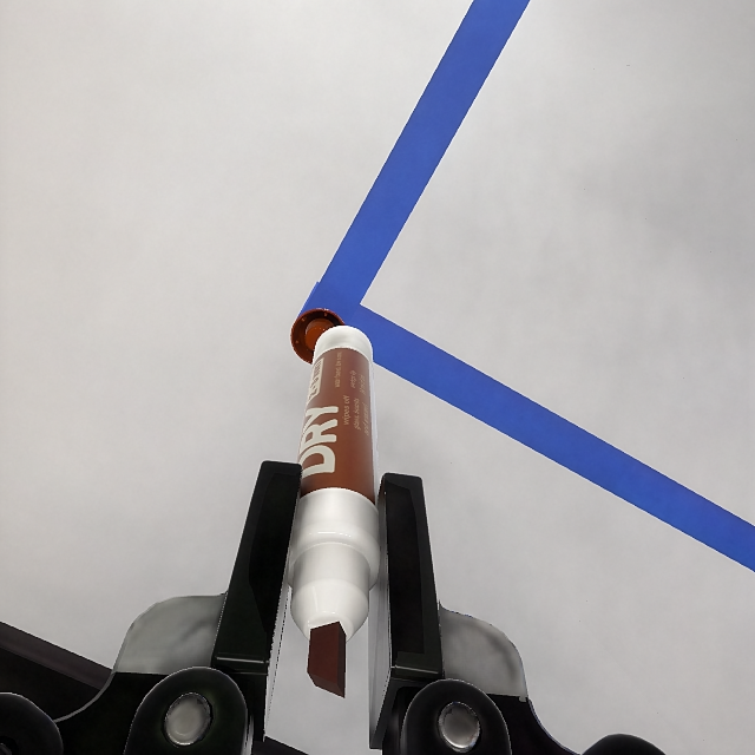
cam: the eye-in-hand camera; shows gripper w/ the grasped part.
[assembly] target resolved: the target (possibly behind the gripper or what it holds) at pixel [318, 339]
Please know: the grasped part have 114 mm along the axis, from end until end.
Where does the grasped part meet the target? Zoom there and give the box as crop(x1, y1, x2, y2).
crop(280, 290, 420, 430)
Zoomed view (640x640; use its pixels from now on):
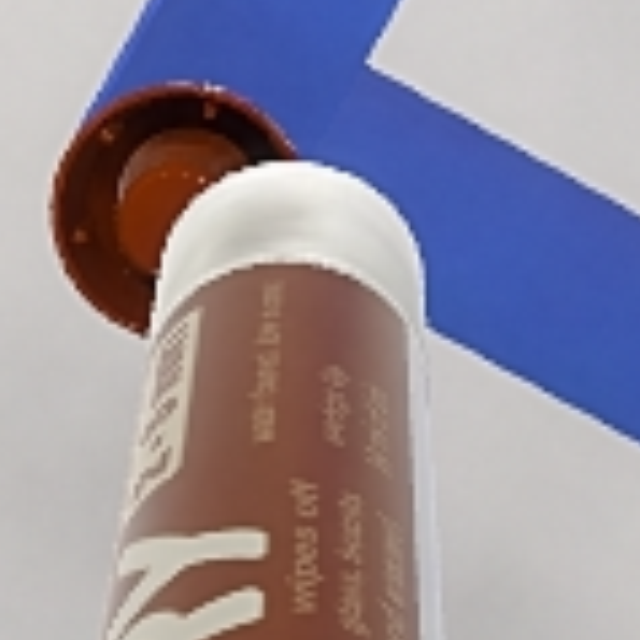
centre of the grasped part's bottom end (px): (292, 282)
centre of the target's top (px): (176, 225)
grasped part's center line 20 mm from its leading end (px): (285, 411)
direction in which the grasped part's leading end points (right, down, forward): [-0.03, -0.43, 0.90]
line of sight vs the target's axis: 9.2 degrees
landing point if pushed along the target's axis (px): (294, 258)

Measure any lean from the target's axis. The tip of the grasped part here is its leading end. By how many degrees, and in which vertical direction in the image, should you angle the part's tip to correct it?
13.3° down

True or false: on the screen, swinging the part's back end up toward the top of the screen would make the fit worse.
False

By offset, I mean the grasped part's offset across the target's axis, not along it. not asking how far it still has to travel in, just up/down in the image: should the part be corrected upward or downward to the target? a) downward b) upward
b

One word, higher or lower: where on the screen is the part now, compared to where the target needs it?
lower
